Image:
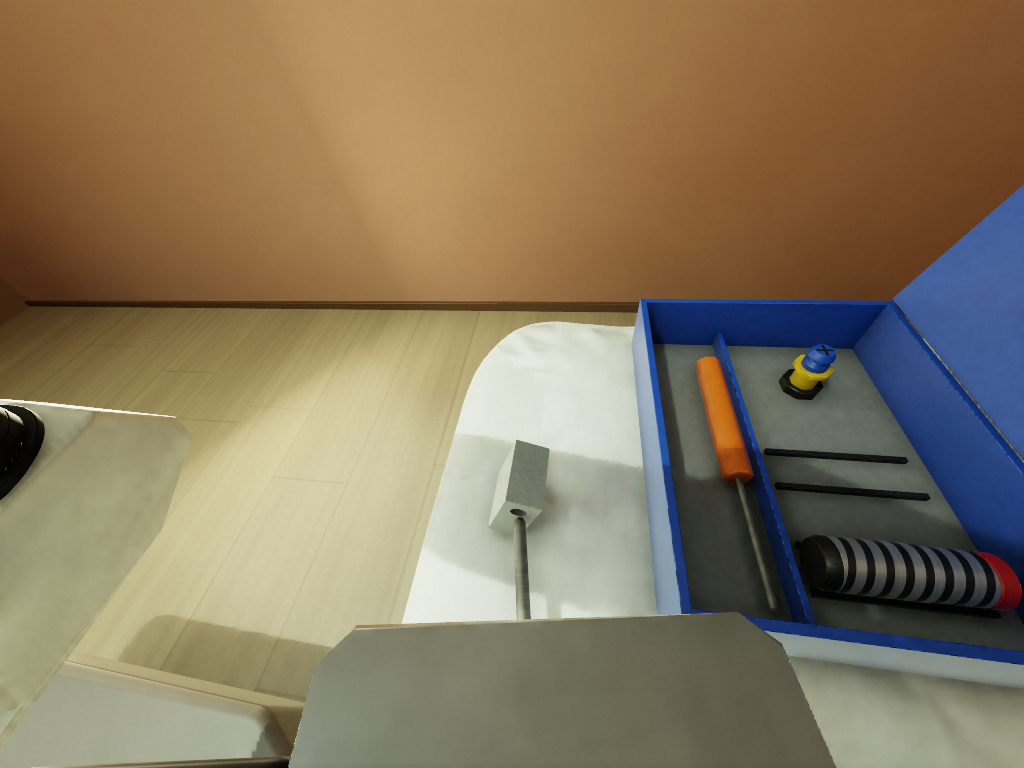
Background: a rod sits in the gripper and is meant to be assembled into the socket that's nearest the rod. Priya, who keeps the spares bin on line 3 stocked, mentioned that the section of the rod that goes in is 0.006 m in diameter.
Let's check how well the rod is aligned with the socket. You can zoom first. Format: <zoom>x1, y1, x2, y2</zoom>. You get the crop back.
<zoom>460, 480, 570, 590</zoom>
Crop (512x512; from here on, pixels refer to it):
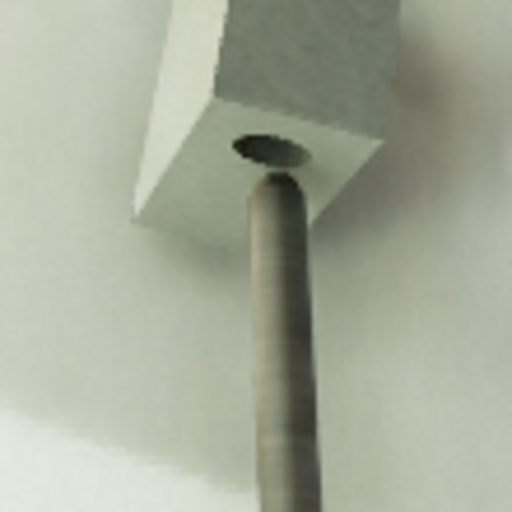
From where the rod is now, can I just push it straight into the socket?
No. Swing the rod's rear end 11.0° left, pivoting on its leading end. Move the rod 0.8 mm left and 5.5 mm toward the camera. Then slide it straight in.
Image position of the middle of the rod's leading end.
(276, 178)
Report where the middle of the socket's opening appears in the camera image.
(272, 151)
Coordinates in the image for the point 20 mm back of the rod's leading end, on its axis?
(285, 382)
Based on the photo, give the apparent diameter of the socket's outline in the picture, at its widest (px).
80
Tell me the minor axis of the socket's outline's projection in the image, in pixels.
31
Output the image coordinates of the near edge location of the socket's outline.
(274, 136)
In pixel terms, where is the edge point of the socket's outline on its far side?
(269, 166)
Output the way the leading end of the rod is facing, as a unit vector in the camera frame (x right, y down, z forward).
[-0.03, -0.76, 0.64]
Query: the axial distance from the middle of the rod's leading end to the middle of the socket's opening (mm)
0.5
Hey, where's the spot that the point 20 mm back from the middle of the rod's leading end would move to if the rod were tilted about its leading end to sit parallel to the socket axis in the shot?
(245, 380)
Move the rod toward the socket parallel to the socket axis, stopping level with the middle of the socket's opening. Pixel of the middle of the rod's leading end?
(276, 173)
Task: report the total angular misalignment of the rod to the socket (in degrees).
11.0
